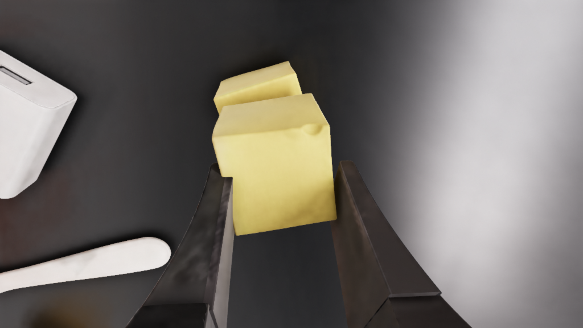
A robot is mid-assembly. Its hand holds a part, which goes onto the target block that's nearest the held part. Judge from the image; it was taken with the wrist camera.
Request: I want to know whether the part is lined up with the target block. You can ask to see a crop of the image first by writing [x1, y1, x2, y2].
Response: [130, 0, 370, 240]
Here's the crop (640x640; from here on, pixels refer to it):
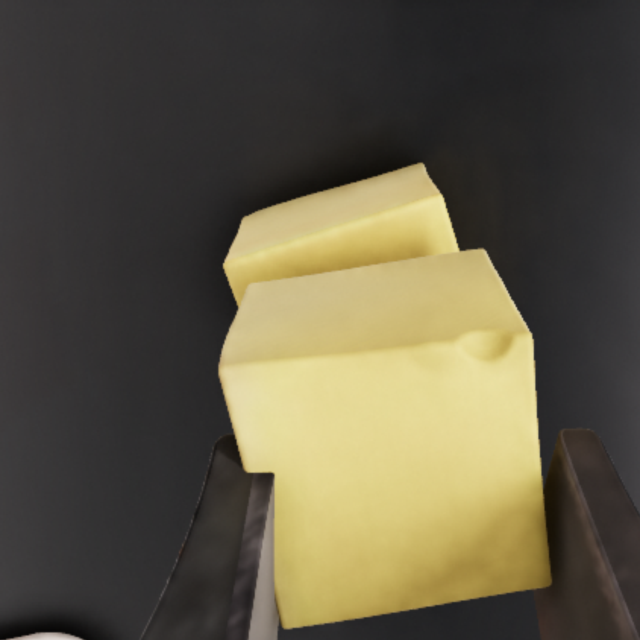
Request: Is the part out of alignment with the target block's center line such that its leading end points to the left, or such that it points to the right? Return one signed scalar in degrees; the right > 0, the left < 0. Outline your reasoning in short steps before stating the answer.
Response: Leading end at (386, 377)
30 mm back along its center line: (396, 473)
If it were straight, that would be at (393, 462)
The difference has a component of 2.6 px to the right
At about 8.52 px/mm, that's 2.6 / 8.52 = 0.3 mm
Its back end leans asin(0.3 / 30) = 1° that way, so its leading end points to the left
Answer: -1
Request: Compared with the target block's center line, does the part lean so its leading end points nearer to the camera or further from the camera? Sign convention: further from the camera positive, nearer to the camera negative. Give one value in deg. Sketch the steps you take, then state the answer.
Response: Leading end at (386, 377)
30 mm back along its center line: (396, 473)
If it were straight, that would be at (393, 462)
The difference has a component of 11.6 px further from the camera
At about 7.74 px/mm, that's 11.6 / 7.74 = 1.5 mm
Its back end leans asin(1.5 / 30) = 3° that way, so its leading end points nearer to the camera
Answer: -3
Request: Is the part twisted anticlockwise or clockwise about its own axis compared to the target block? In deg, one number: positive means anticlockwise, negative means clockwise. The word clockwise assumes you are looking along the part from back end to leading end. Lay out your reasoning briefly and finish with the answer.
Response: Across its leading end, its midline runs from (272, 396) to (500, 359)
Matched to the target block, that would run from (276, 409) to (497, 345)
So it's rolled about 7° clockwise
Answer: -7
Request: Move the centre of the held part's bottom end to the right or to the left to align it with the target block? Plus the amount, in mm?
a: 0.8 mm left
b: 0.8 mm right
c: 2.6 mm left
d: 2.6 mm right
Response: c
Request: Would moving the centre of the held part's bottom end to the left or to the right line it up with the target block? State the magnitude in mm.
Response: 2.6 mm left
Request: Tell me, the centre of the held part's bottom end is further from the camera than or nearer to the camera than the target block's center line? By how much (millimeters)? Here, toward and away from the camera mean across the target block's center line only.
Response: 4.0 mm further
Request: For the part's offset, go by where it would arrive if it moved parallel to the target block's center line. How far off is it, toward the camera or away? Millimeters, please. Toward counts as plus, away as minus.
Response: -4.0 mm
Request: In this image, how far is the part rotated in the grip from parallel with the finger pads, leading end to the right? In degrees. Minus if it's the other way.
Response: 0
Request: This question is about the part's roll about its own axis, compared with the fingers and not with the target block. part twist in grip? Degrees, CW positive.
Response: -10°
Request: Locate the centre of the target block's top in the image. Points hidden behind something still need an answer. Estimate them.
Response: (366, 336)
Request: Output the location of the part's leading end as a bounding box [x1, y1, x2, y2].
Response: [245, 244, 511, 497]
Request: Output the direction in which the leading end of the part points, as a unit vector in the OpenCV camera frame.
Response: [-0.08, -0.43, 0.90]
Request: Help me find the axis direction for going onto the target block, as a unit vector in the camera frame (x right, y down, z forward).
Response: [-0.07, -0.39, 0.92]
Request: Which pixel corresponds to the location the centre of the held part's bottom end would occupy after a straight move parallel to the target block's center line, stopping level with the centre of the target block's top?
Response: (384, 360)
